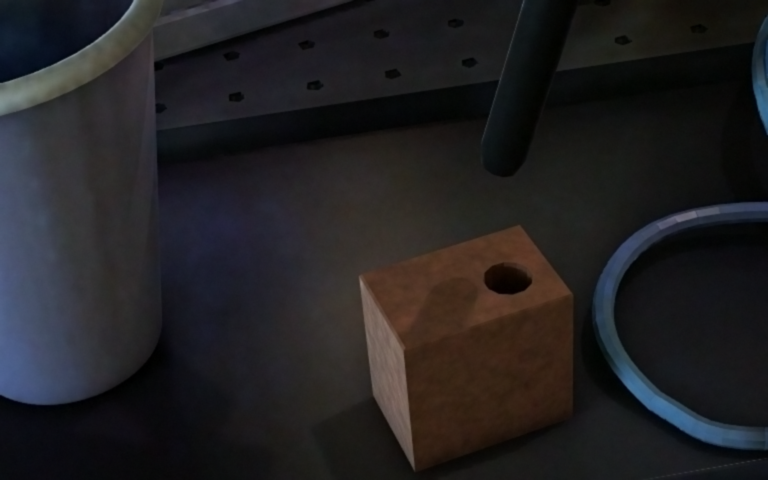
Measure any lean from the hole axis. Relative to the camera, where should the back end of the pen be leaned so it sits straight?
Away from the camera
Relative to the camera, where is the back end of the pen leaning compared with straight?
Toward the camera
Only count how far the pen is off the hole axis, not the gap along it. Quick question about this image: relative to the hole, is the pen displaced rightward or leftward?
It's displaced leftward.
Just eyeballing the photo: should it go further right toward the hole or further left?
It should go further right.
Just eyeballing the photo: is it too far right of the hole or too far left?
It's too far left.
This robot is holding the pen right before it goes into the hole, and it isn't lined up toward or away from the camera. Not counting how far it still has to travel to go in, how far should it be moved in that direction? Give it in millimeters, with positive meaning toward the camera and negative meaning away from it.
+5 mm
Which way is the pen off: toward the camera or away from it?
Away from the camera, 5 mm.
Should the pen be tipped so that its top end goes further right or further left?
left
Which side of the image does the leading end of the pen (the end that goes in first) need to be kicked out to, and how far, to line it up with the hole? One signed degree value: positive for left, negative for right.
-15°
